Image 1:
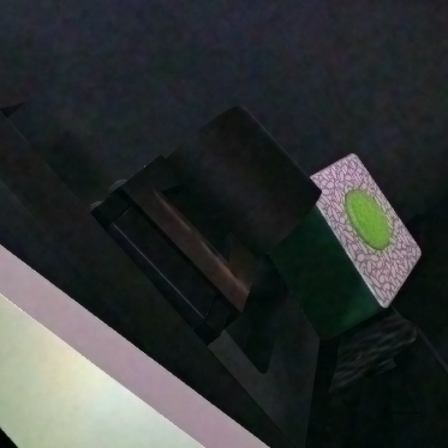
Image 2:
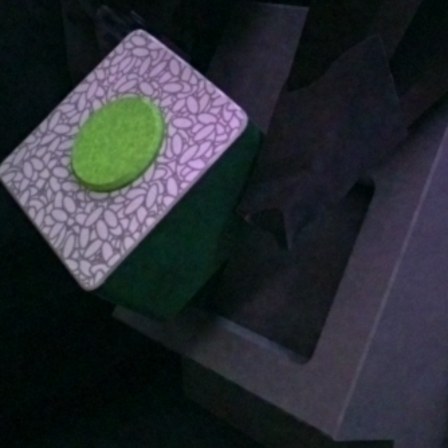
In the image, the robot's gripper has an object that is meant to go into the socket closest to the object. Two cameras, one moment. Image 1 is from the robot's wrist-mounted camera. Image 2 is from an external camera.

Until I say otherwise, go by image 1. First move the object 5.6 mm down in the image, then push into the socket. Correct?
No. That move goes the wrong way. Swing the object's tail end 11° away from the camera, pivoting on its leading end. Roll it 18° counterclockwise, as seen from its tail end. Shift the object 5.6 mm up in the image. Then push it straight in.

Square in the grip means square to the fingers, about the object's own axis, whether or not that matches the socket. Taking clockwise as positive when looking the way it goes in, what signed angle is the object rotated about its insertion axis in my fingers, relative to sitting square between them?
16°
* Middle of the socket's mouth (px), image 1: (240, 275)
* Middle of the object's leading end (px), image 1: (314, 254)
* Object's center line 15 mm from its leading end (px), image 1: (351, 230)
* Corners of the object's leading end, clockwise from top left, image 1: (246, 220), (308, 183), (371, 282), (322, 347)
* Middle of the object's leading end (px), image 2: (180, 196)
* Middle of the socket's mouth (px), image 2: (269, 242)
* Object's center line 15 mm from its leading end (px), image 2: (136, 162)
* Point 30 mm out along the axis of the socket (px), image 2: (178, 205)
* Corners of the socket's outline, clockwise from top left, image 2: (238, 138), (380, 176), (307, 369), (171, 301)
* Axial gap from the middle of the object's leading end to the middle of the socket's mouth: 25.0 mm
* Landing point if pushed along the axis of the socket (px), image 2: (255, 228)
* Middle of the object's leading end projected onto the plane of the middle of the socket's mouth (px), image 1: (249, 292)

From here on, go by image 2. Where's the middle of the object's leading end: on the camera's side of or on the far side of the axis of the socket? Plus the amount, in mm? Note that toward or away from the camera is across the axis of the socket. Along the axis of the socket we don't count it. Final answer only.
5.4 mm to the far side
